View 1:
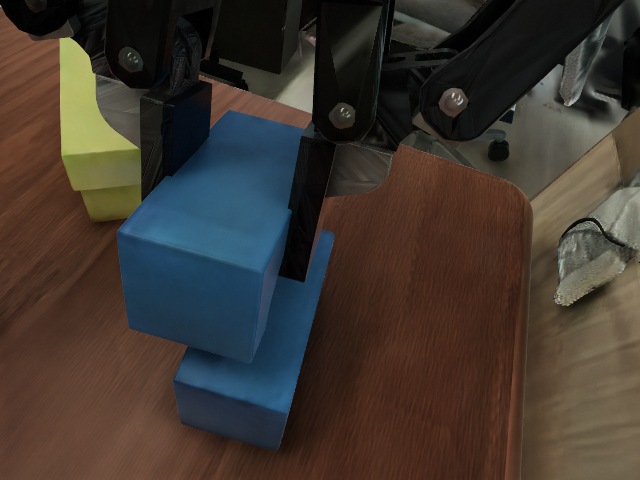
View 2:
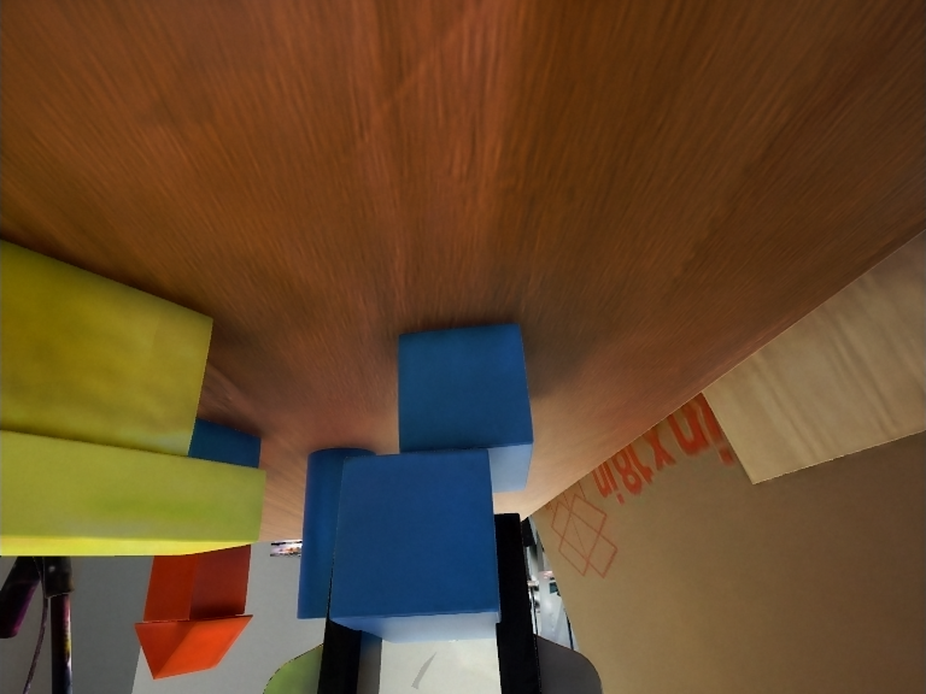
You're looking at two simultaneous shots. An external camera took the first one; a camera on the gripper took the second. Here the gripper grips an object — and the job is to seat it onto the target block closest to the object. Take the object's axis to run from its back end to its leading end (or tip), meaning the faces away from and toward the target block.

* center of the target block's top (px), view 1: (266, 295)
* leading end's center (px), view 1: (235, 262)
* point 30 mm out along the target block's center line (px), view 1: (275, 220)
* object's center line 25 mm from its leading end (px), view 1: (241, 186)
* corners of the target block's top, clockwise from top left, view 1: (249, 208), (337, 231), (289, 415), (169, 382)
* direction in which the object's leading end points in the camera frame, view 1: [-0.17, 0.76, 0.63]
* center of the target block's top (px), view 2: (474, 476)
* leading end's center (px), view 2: (433, 497)
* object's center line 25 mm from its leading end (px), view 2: (433, 610)
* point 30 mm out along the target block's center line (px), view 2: (484, 606)
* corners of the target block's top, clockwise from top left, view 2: (396, 454), (536, 443), (526, 490), (434, 497)
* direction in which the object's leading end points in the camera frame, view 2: [-0.04, -0.83, 0.56]
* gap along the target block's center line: 5 mm
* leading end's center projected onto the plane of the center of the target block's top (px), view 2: (432, 476)
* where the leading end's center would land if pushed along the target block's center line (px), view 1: (234, 273)

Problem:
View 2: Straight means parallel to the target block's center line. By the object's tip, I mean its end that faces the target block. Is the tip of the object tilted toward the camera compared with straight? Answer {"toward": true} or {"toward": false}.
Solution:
{"toward": false}

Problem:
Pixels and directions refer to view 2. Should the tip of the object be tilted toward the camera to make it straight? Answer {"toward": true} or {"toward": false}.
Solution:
{"toward": true}

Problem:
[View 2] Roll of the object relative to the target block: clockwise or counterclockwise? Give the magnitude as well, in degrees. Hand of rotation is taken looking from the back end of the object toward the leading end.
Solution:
clockwise, 1°

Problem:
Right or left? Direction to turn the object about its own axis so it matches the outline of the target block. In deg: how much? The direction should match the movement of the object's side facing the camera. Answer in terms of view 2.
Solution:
left, 1°

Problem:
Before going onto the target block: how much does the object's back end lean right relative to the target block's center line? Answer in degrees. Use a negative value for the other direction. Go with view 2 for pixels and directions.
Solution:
-1

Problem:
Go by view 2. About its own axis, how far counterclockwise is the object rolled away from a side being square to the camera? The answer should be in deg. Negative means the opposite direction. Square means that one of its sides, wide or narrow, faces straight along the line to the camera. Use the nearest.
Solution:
7

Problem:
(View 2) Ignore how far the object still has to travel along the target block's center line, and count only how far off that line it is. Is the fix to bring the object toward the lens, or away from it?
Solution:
Away from the lens, 3 mm.

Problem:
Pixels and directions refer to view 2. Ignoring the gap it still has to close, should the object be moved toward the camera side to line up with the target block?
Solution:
No

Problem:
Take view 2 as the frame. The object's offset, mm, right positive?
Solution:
-11 mm
